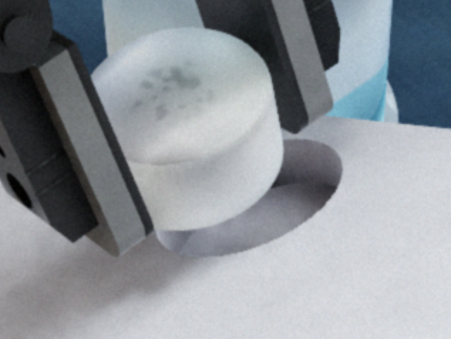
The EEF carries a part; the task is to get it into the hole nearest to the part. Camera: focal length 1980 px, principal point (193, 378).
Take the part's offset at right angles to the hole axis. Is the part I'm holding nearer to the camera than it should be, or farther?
It's nearer than it should be.

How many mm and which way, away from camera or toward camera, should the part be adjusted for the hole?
3 mm away from the camera.

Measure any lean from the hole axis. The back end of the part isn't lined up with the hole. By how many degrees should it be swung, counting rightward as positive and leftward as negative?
-7°

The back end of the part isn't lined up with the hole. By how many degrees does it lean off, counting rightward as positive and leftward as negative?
+7°

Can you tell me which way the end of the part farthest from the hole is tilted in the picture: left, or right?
Right

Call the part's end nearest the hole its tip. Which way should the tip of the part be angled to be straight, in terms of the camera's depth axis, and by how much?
Toward the camera, 18°

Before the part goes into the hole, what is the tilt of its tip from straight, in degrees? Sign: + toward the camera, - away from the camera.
-18°

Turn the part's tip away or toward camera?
toward

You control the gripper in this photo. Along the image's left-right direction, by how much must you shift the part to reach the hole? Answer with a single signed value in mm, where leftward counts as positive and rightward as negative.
-6 mm
